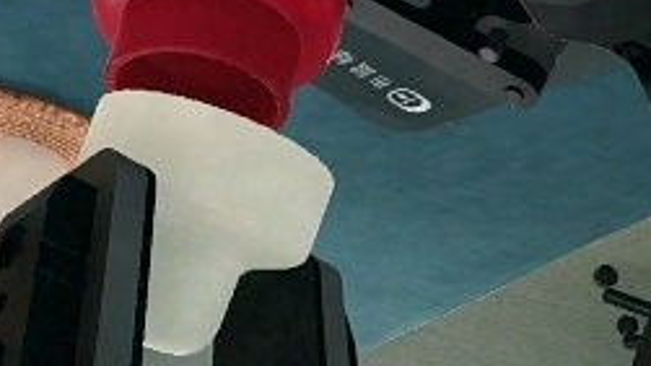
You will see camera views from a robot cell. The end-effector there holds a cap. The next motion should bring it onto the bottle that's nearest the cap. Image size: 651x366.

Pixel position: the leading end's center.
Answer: (216, 144)
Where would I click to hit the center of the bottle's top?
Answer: (196, 99)
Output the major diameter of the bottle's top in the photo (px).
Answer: 191
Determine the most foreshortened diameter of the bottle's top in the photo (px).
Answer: 92
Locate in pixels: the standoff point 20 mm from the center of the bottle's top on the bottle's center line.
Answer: (169, 215)
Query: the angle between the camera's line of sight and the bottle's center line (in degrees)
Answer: 61
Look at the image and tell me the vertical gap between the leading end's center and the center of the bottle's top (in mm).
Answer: 6
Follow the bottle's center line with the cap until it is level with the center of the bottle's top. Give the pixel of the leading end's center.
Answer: (223, 110)
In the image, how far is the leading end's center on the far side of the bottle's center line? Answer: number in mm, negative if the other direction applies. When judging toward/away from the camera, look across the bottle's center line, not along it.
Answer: 2
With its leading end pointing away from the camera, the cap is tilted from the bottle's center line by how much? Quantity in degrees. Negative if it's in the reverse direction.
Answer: -11
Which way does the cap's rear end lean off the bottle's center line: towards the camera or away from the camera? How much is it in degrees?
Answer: 11 degrees away
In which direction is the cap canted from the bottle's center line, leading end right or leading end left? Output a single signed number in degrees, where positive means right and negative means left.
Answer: 8
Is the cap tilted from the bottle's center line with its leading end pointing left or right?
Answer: right
